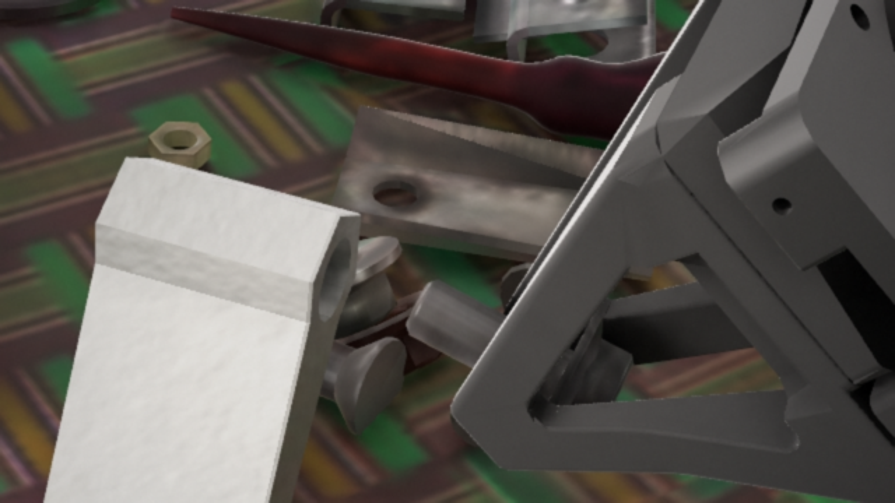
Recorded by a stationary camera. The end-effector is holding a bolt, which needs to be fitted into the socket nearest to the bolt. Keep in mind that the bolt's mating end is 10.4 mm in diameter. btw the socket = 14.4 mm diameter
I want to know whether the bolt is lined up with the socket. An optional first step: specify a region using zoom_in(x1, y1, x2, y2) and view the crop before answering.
zoom_in(210, 60, 610, 460)
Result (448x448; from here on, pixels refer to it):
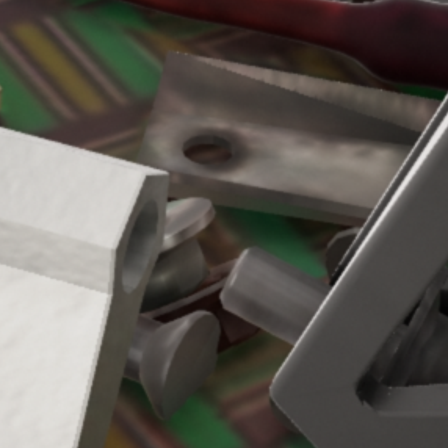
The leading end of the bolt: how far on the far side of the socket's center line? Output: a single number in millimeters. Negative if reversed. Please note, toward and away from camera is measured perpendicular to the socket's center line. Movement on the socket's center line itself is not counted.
7.2
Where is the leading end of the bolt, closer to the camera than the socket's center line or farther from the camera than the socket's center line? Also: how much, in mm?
7.2 mm farther
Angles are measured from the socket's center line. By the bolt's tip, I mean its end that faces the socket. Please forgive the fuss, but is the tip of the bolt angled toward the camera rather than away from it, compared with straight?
Yes
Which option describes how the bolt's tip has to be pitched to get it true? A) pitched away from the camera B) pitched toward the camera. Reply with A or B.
A
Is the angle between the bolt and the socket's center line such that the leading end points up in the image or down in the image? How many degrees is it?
12 deg up
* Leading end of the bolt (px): (232, 273)
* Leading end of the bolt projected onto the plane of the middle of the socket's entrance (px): (152, 251)
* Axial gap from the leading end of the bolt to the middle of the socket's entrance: 12.7 mm
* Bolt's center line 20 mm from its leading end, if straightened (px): (361, 309)
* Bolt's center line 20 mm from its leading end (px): (352, 337)
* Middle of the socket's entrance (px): (140, 246)
